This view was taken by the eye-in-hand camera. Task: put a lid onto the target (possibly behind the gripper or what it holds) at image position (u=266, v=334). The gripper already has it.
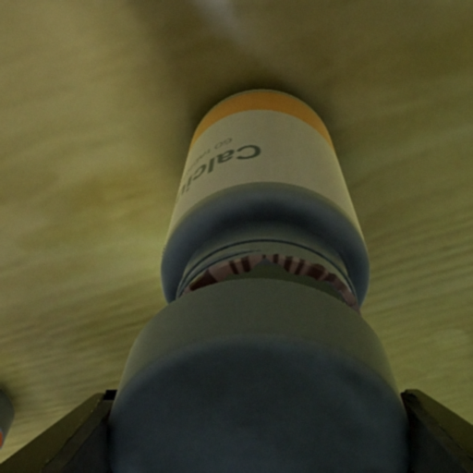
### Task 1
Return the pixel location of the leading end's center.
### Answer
(257, 391)
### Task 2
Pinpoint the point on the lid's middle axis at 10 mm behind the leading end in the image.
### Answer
(257, 432)
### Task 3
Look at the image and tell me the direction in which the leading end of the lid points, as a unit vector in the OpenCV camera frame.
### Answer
[0.03, -0.44, 0.90]
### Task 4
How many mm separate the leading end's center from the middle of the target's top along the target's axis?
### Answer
14 mm
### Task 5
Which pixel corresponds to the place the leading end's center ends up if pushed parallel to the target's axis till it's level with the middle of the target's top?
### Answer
(256, 340)
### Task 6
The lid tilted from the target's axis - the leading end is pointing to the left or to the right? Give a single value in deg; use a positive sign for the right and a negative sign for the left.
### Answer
0.2
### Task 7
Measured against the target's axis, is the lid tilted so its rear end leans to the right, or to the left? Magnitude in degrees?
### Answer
left, 0.2°
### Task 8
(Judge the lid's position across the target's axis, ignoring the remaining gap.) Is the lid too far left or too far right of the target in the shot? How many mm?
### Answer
Left, 2 mm
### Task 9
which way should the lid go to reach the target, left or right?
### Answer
right
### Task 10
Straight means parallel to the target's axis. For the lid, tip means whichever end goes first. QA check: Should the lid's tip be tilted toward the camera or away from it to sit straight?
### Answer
The tip should be tilted 6.6° toward the camera.
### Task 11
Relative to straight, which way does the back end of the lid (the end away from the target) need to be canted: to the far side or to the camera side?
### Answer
Far side
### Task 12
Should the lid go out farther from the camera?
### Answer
No
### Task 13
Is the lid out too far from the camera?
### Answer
Yes
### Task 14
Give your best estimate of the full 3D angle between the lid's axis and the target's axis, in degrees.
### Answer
6.6°
